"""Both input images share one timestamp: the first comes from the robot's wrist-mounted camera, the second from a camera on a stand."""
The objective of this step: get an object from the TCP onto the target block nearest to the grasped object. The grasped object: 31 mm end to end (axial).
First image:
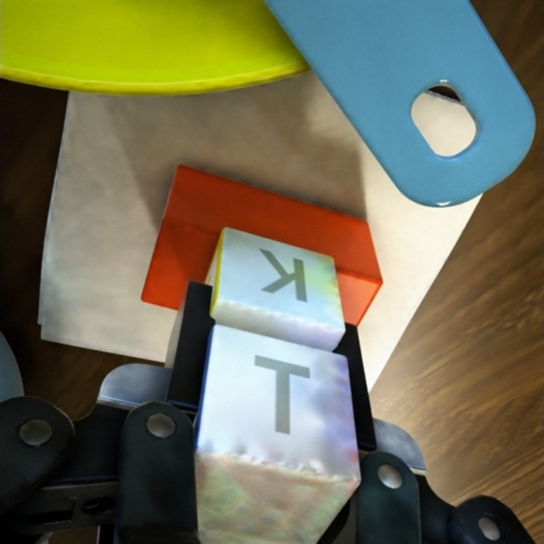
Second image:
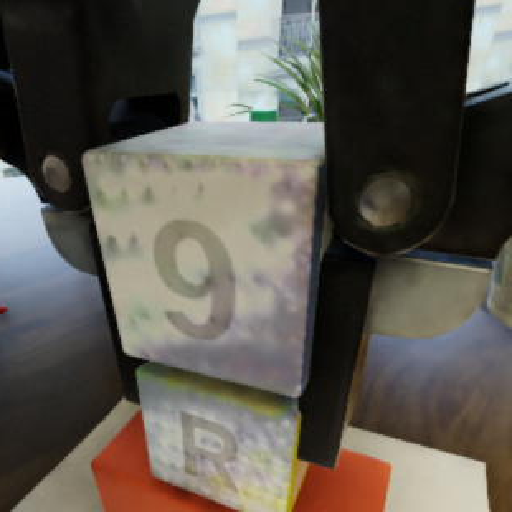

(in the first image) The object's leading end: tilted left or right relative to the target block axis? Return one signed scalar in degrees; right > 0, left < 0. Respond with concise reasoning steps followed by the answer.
Leading end at (260, 384)
30 mm back along its center line: (256, 508)
If it were straight, that would be at (258, 508)
The difference has a component of 2.9 px left
At about 5.51 px/mm, that's 2.9 / 5.51 = 0.5 mm
Its tail end leans asin(0.5 / 30) = 1° that way, so its leading end points right
So: 1
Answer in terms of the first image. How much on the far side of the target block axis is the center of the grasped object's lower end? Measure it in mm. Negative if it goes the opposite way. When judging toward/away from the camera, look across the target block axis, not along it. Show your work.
The first image: leading end at (260, 384), target block at (262, 361)
The second image: leading end at (241, 328), target block at (244, 344)
Let g be the gap along the axis, d the offset away from the first image's camera, and s the offset to the right in the first image
s ≈ -0.3 mm
In the first image it looks 5.0 mm out along the axis: 0.71 g + 0.7 d = 5.0
In the second image it looks 2.7 mm out along the axis: 0.82 g - 0.56 d - 0.05 s = 2.7
Solving: g = 4.8 mm, d = 2.3 mm
So: 2.3
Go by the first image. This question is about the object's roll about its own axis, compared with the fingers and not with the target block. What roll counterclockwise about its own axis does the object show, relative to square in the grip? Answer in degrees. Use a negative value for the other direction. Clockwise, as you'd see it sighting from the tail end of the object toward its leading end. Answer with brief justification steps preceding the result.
Across its leading end, its midline runs from (196, 368) to (322, 399)
Square in the fingers, that would run from (196, 368) to (322, 399)
So it's rolled about 0°
So: 0
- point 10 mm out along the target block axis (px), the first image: (261, 395)
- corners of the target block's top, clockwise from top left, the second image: (131, 369), (208, 295), (341, 322), (298, 418)
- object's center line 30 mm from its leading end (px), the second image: (238, 140)
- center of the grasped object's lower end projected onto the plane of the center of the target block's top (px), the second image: (241, 351)
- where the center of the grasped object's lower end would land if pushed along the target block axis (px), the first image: (260, 368)
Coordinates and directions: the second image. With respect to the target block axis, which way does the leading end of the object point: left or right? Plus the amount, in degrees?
right, 1°
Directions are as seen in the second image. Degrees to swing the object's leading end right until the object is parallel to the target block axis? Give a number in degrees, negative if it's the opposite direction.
-1
